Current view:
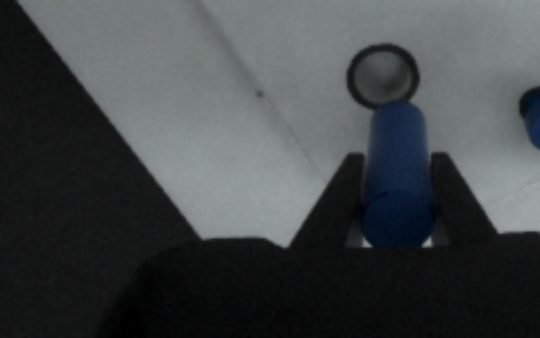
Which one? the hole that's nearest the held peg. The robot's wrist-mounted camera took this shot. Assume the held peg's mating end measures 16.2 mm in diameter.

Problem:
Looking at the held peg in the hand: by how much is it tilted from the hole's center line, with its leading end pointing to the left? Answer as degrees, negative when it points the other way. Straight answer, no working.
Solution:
-1.3
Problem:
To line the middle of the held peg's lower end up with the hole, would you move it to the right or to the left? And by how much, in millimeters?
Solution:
4.0 mm left
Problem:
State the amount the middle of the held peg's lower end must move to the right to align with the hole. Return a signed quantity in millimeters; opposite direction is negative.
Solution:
-4.0
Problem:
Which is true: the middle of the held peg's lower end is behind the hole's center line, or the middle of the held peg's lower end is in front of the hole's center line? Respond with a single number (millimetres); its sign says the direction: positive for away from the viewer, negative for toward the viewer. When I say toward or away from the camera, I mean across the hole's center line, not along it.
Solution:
8.7
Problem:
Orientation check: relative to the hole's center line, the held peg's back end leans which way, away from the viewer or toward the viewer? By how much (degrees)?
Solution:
0.6° toward
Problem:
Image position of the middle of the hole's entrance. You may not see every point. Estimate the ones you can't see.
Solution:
(382, 78)
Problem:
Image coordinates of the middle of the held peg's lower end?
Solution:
(398, 125)
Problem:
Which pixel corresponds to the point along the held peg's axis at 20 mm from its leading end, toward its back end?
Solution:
(397, 158)
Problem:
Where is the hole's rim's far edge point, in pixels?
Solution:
(383, 104)
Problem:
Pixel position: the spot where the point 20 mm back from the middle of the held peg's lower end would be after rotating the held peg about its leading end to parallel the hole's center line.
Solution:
(399, 158)
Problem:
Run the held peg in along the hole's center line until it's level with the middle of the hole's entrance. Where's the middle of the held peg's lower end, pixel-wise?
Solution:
(397, 104)
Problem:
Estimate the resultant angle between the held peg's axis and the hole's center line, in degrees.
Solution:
1.4
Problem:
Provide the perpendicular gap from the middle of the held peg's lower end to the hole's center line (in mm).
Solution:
9.6
